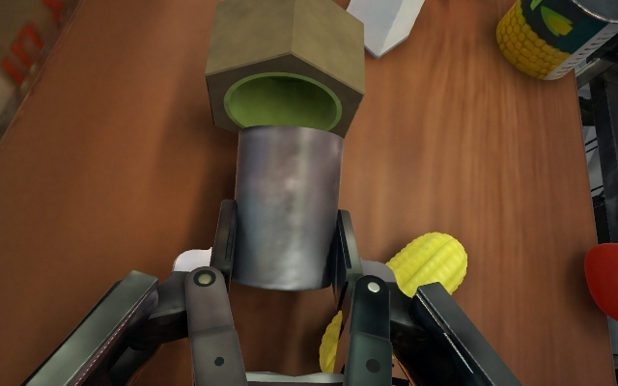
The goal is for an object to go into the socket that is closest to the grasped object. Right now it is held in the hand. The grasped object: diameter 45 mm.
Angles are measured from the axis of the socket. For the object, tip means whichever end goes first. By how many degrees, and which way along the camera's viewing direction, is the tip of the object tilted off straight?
18° toward the camera
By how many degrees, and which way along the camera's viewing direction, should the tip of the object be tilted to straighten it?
18° away from the camera
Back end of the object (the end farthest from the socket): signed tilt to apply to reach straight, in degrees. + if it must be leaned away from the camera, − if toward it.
-18°
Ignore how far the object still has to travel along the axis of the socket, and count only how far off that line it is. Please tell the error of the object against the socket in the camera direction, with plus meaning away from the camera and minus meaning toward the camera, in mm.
+4 mm
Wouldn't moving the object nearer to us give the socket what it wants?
Yes
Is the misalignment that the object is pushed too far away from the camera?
Yes
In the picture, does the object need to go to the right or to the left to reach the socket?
It needs to go to the left.
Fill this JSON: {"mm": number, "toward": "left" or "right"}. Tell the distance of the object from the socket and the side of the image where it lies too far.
{"mm": 4, "toward": "right"}
